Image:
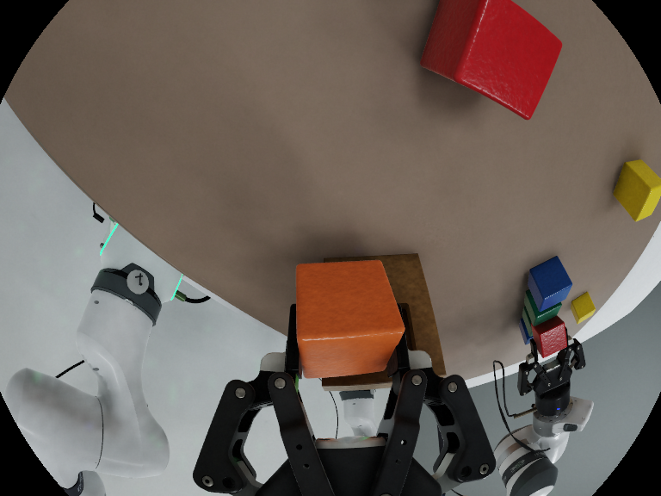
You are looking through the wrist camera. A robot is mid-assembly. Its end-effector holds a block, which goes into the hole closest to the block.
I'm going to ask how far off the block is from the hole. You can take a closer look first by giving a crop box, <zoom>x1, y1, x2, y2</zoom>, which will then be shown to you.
<zoom>240, 250, 470, 480</zoom>
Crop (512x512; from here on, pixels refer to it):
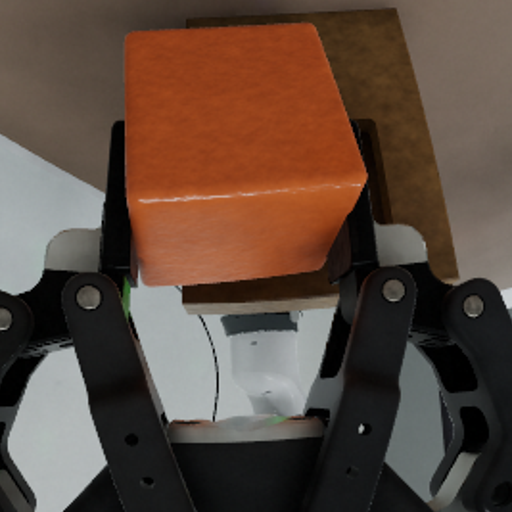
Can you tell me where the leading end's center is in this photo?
(223, 205)
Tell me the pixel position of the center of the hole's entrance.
(314, 186)
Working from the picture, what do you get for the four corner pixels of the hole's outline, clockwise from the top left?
(238, 126), (374, 117), (397, 249), (243, 262)
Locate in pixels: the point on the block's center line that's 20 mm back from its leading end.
(227, 168)
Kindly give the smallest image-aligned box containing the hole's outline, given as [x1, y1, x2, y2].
[238, 117, 397, 262]
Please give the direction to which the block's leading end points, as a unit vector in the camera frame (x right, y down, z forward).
[-0.03, 0.77, 0.63]
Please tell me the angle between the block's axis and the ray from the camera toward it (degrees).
29
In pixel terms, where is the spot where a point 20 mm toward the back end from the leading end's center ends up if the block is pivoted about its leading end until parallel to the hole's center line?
(220, 179)
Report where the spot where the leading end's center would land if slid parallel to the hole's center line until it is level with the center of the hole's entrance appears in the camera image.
(226, 233)
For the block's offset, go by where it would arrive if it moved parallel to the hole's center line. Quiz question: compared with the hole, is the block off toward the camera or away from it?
Toward it
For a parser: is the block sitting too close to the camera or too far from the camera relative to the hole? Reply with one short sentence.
It is too close to the camera.
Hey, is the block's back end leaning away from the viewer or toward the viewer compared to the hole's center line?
Away
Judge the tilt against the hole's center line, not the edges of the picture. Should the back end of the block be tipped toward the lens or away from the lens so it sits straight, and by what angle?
Toward the lens, 10°
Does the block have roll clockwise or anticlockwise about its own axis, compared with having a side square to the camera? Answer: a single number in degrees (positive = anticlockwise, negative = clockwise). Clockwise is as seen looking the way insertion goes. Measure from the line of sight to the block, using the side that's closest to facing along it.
+13
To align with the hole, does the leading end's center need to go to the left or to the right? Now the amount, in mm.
27.7 mm right
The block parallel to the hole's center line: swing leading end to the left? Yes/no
No
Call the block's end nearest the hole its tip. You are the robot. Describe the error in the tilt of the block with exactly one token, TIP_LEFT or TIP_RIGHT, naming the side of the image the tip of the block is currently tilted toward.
TIP_LEFT
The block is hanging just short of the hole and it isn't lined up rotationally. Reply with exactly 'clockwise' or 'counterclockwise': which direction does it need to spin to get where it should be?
clockwise
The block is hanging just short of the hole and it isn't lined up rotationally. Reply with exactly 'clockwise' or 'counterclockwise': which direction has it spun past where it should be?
counterclockwise
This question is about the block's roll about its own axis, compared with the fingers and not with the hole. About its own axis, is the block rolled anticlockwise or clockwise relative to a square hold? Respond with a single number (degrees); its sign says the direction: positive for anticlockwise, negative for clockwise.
+5
